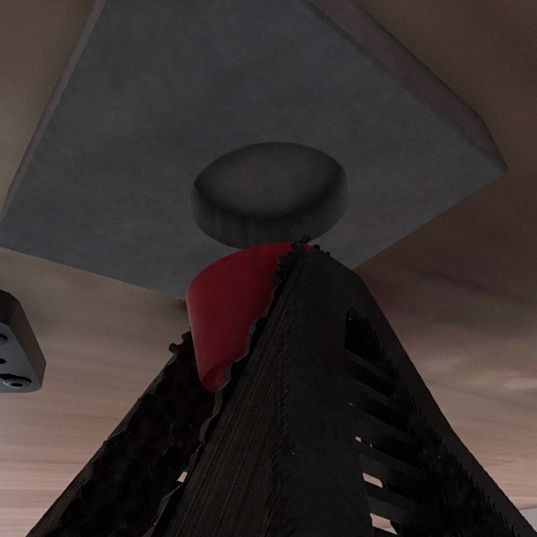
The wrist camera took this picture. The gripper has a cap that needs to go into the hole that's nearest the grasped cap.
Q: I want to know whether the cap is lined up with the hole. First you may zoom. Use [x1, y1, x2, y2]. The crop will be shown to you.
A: [90, 150, 400, 460]
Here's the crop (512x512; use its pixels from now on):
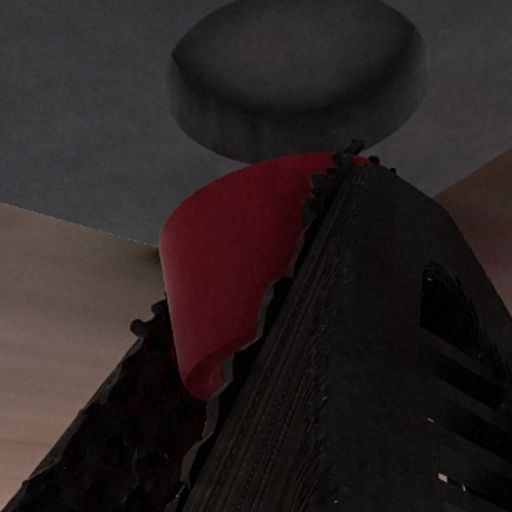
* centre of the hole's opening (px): [297, 89]
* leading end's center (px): [281, 222]
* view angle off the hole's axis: 49°
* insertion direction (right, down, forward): [-0.08, -0.84, 0.54]
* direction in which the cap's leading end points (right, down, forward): [-0.24, -0.84, 0.48]
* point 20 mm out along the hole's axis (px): [310, 208]
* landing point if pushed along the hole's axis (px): [271, 100]
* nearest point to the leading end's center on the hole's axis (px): [310, 212]

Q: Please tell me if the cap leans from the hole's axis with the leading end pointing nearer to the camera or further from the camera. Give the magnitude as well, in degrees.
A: nearer, 4°

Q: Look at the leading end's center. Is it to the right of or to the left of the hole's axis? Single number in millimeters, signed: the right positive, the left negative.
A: -3.9

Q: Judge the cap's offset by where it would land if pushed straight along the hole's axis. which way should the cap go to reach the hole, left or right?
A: right

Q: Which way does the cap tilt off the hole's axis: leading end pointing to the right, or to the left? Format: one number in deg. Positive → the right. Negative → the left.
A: -9

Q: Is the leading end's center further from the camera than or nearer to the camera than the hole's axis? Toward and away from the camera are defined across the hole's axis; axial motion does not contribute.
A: further

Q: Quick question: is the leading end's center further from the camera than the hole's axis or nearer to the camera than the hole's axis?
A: further
